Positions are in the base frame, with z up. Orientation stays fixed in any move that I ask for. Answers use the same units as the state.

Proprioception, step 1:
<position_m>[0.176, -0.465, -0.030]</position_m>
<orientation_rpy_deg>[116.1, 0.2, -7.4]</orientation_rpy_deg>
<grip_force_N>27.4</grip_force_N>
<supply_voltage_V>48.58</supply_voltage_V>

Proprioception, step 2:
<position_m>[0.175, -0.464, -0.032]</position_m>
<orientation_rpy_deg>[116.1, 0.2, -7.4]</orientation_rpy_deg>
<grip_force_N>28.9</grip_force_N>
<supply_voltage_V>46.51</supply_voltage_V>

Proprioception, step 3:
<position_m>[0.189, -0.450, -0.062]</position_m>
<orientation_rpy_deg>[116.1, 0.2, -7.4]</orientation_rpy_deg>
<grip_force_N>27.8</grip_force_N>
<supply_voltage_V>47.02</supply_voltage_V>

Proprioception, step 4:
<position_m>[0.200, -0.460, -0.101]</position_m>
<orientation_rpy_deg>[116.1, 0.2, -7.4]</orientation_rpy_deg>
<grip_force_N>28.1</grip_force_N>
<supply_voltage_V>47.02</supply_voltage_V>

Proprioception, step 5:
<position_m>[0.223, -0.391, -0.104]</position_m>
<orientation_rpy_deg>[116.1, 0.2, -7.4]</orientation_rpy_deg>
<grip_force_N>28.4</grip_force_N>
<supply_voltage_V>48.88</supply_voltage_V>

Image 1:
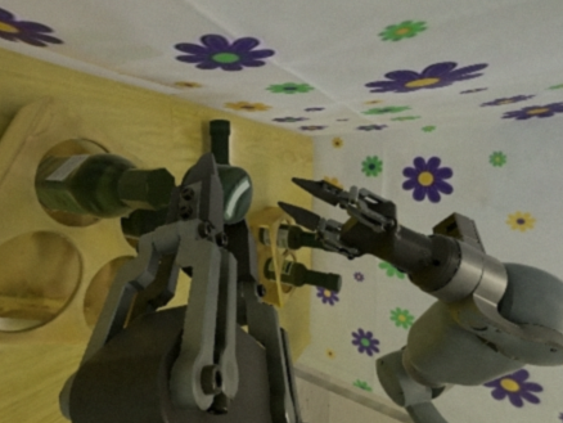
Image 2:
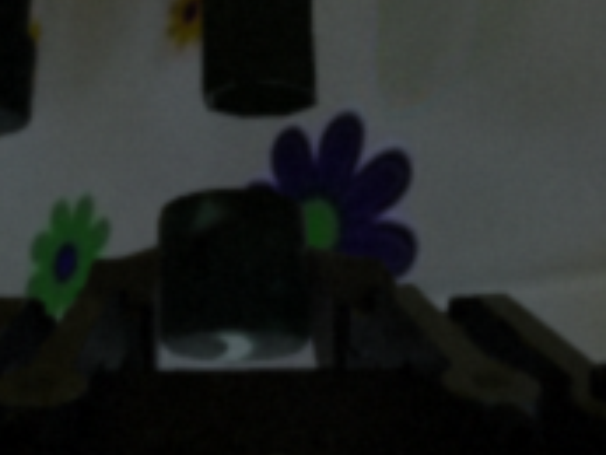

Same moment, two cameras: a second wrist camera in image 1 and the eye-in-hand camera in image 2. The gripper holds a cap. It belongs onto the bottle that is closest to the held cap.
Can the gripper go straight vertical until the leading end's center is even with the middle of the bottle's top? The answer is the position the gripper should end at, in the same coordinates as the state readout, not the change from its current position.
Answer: [0.223, -0.391, -0.126]
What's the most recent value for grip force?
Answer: 28.4 N
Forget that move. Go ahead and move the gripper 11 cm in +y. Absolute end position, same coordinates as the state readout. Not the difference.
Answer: [0.223, -0.281, -0.104]
